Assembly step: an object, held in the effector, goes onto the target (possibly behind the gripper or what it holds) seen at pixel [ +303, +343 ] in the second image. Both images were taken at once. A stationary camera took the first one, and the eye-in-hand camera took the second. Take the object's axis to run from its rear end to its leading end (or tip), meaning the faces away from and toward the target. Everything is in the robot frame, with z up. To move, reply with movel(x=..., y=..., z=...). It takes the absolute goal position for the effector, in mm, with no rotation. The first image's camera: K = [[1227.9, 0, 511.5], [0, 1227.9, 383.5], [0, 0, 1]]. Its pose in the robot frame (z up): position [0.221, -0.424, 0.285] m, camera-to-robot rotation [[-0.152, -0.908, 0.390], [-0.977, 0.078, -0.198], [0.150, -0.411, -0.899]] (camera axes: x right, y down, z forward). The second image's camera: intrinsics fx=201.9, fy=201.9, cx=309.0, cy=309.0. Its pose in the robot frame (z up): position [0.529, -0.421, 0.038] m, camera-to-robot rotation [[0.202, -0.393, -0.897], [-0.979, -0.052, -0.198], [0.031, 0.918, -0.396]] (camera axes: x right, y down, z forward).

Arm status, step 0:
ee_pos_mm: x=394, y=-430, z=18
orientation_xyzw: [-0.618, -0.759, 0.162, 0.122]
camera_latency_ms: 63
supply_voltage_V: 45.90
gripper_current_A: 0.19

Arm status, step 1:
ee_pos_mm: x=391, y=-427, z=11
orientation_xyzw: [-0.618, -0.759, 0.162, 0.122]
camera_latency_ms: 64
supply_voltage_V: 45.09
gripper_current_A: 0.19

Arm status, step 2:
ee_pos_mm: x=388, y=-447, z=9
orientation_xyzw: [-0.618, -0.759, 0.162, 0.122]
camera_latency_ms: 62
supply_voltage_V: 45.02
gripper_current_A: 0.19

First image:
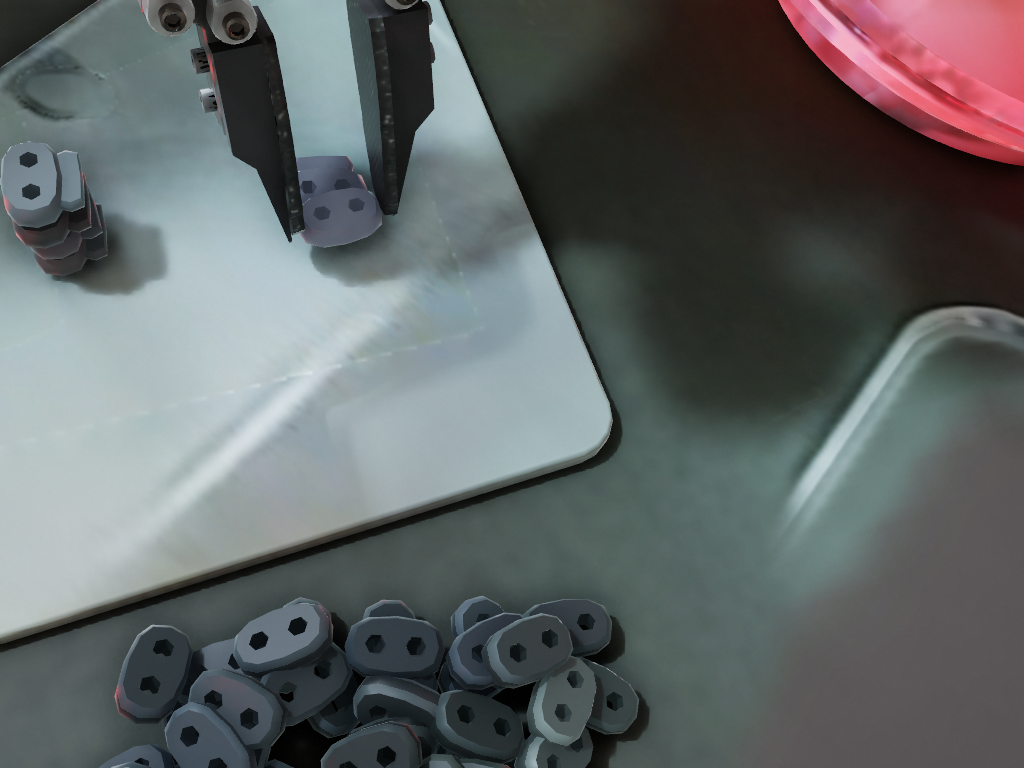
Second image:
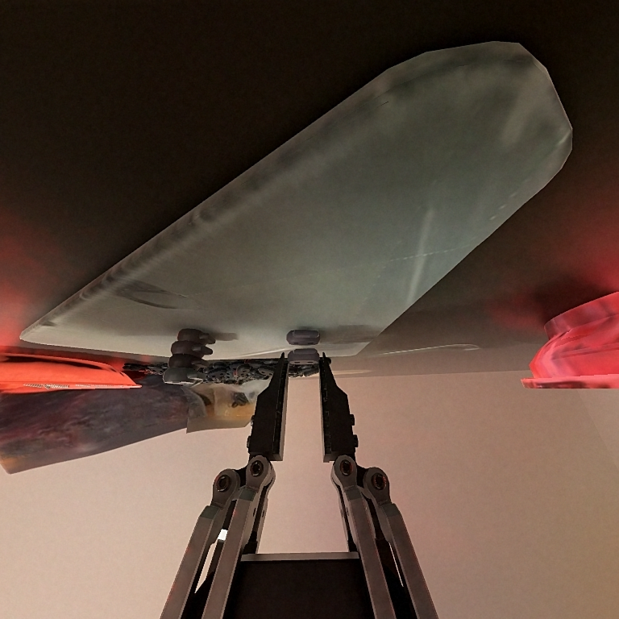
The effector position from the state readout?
x=388, y=-447, z=9

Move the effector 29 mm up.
movel(x=388, y=-447, z=38)

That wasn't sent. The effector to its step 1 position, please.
movel(x=391, y=-427, z=11)
